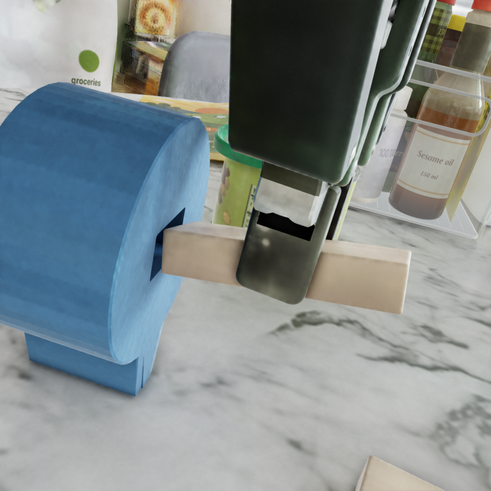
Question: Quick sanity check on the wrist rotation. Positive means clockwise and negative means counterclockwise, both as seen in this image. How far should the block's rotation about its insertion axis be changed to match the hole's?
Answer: -13.2°
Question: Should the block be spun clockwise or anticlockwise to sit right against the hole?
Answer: anticlockwise
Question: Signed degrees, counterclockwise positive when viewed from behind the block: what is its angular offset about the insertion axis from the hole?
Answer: -13.2
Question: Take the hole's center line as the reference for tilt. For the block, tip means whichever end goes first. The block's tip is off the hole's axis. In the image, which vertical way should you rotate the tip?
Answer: Up
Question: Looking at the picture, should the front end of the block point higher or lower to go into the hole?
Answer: higher
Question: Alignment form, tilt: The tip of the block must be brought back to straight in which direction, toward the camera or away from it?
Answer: The tip must be brought back 11.7° toward the camera.
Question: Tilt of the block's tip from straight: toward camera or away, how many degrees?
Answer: Away, 11.7°
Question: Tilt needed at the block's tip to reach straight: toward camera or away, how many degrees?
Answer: Toward, 11.7°
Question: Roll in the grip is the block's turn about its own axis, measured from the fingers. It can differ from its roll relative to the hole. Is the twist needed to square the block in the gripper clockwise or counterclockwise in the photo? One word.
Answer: counterclockwise
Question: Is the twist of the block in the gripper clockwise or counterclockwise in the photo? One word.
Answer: clockwise
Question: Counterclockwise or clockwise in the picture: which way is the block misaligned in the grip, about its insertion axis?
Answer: clockwise
